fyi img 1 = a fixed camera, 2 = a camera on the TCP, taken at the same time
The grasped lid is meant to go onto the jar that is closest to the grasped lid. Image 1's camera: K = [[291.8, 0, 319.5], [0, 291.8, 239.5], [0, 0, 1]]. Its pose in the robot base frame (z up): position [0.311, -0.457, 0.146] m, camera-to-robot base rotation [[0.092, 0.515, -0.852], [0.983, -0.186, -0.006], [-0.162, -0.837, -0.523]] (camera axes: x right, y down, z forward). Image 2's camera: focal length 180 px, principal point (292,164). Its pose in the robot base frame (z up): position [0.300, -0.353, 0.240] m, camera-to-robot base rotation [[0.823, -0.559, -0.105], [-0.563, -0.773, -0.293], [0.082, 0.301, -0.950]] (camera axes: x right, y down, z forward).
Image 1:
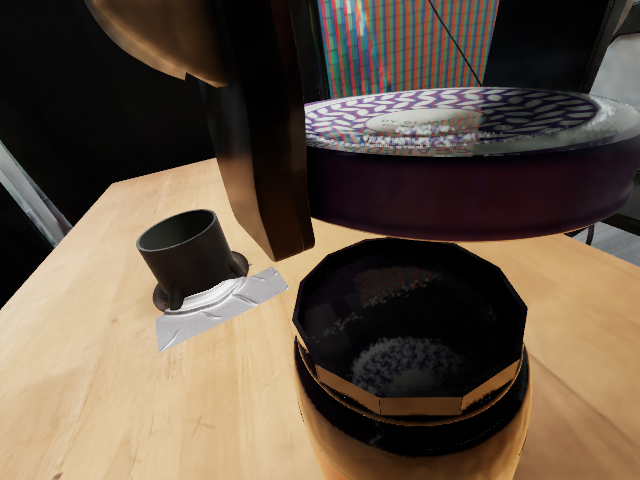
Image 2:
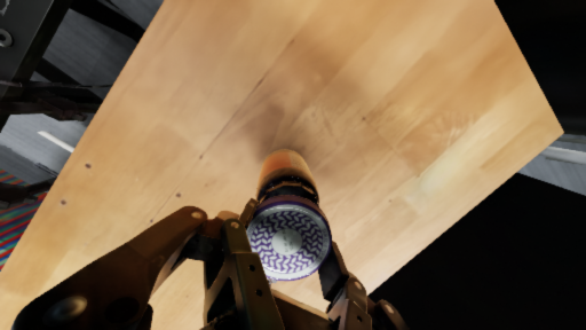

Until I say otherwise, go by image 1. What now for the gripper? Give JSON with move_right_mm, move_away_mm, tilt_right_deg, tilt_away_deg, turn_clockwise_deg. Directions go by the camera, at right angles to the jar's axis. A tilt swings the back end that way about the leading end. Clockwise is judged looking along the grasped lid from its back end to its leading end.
{"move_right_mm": -4.8, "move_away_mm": -2.9, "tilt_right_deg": -6, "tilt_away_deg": -2, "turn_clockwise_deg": 0}
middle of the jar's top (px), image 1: (398,293)
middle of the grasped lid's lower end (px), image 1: (417,160)
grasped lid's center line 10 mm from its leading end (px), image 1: (423,110)
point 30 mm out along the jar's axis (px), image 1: (395,194)
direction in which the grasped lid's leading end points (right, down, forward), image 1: [0.06, 0.85, 0.53]
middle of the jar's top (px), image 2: (289,213)
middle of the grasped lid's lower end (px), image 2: (287,235)
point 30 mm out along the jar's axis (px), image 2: (291,233)
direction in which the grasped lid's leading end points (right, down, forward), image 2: [-0.03, -0.22, 0.98]
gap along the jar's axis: 36 mm
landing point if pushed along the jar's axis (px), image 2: (285,210)
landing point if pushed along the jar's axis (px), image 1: (416,286)

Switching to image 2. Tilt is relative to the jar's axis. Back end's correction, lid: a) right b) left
a

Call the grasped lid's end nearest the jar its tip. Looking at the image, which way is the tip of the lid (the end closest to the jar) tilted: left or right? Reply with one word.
right

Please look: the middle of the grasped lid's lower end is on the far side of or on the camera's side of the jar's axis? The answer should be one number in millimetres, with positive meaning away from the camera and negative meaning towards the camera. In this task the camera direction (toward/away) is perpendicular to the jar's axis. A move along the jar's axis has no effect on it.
-4

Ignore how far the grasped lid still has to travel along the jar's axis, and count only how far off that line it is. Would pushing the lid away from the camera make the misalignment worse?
No
